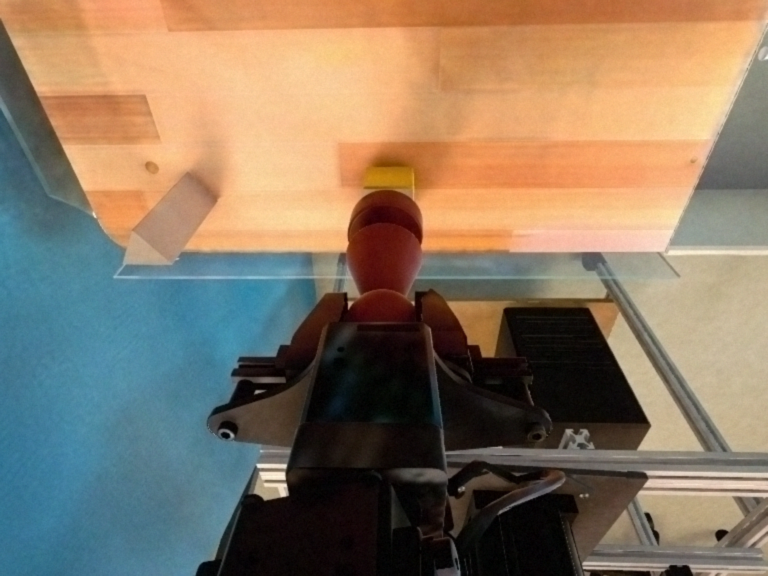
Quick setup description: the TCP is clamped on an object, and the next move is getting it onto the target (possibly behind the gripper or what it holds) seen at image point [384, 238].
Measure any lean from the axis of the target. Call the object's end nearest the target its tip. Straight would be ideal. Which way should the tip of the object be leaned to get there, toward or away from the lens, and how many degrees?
Toward the lens, 2°
